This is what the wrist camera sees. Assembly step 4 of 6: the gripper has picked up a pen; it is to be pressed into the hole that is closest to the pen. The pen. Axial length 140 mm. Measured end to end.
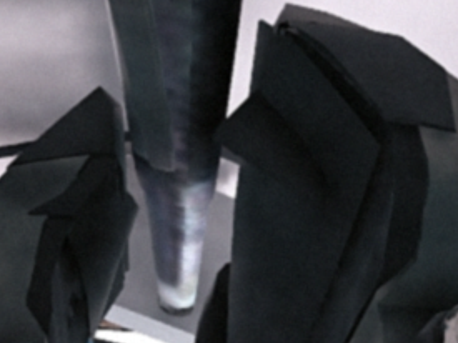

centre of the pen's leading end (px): [176, 303]
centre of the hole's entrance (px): [175, 304]
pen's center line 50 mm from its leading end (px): [175, 253]
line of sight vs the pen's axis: 13°

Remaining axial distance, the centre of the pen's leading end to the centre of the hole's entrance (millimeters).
Can't tell exactly when looking along the axis: about 0 to 9 mm. A look from the side would help.
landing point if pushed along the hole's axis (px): [175, 304]
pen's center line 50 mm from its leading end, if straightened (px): [224, 278]

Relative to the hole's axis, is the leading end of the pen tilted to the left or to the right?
right

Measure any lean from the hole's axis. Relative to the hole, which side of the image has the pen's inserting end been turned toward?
Right

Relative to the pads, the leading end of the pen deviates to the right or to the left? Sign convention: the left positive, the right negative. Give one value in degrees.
-1

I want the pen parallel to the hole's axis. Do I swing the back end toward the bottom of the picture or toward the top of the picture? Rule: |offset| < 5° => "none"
down

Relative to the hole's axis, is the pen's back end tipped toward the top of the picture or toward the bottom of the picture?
up
